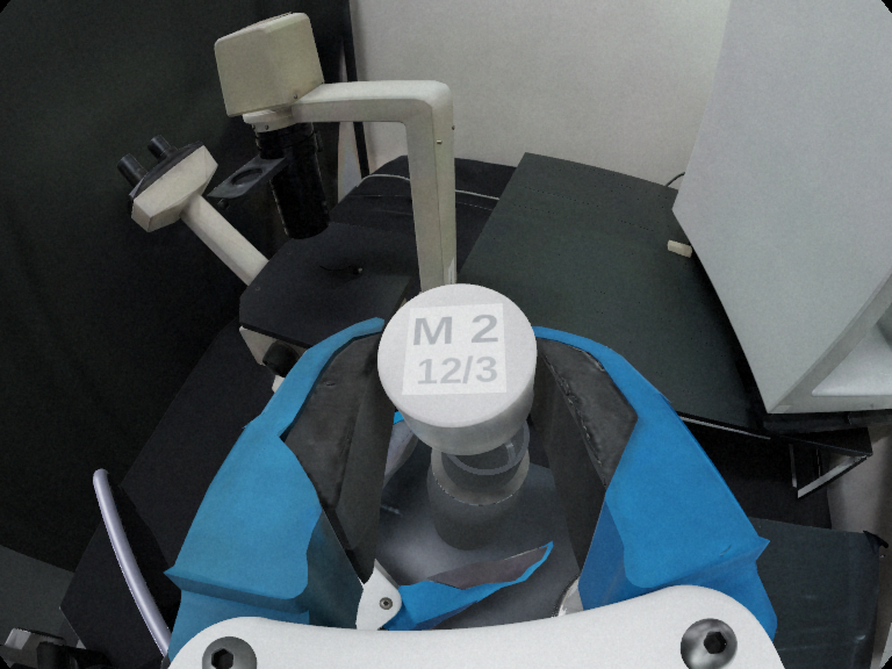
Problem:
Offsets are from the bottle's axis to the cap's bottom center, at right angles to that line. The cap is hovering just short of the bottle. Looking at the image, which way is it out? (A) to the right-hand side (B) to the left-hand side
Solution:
B

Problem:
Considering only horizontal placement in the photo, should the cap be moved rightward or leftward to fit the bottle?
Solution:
It should be moved rightward.

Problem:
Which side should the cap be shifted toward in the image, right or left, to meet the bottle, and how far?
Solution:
Right, 9 mm

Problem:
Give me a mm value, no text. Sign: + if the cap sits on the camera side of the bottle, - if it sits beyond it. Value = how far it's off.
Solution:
3

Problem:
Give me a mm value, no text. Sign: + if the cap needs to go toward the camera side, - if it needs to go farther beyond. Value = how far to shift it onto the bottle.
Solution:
-3

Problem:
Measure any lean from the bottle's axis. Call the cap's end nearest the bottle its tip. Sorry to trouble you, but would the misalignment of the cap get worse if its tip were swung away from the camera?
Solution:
Yes

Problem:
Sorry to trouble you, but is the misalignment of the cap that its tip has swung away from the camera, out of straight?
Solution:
Yes

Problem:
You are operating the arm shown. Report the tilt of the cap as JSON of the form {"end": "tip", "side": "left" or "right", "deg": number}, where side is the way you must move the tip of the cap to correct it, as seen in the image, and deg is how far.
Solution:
{"end": "tip", "side": "left", "deg": 6.3}

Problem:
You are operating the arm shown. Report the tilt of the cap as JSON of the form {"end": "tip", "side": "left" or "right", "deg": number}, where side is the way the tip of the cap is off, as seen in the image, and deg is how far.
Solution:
{"end": "tip", "side": "right", "deg": 6.3}

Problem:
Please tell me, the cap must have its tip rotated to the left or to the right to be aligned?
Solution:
To the left.
